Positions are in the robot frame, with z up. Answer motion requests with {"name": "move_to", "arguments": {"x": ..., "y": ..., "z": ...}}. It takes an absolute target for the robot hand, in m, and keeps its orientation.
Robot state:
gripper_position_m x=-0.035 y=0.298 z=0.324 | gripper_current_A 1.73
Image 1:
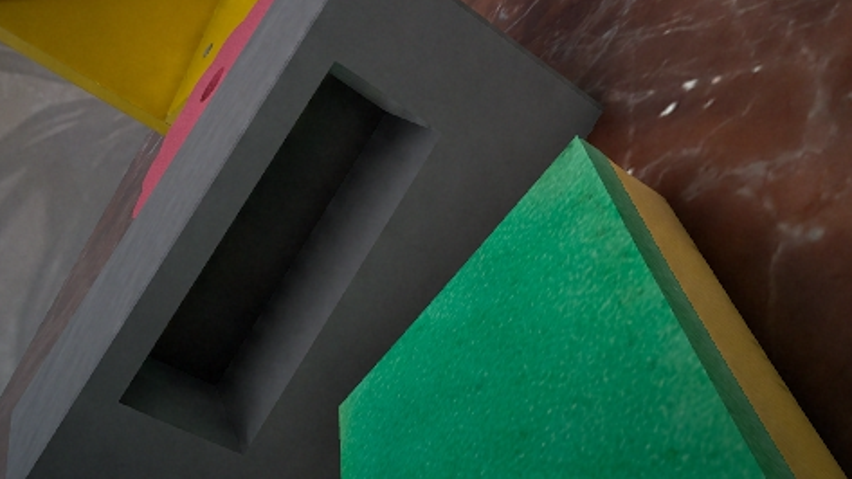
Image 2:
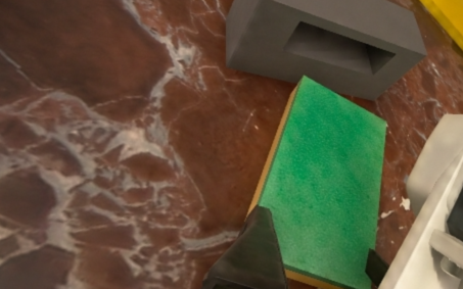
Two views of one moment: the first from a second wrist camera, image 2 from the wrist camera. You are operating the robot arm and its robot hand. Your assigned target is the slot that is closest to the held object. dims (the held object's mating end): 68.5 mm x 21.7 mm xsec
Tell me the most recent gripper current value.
1.73 A
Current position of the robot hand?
x=-0.035 y=0.298 z=0.324
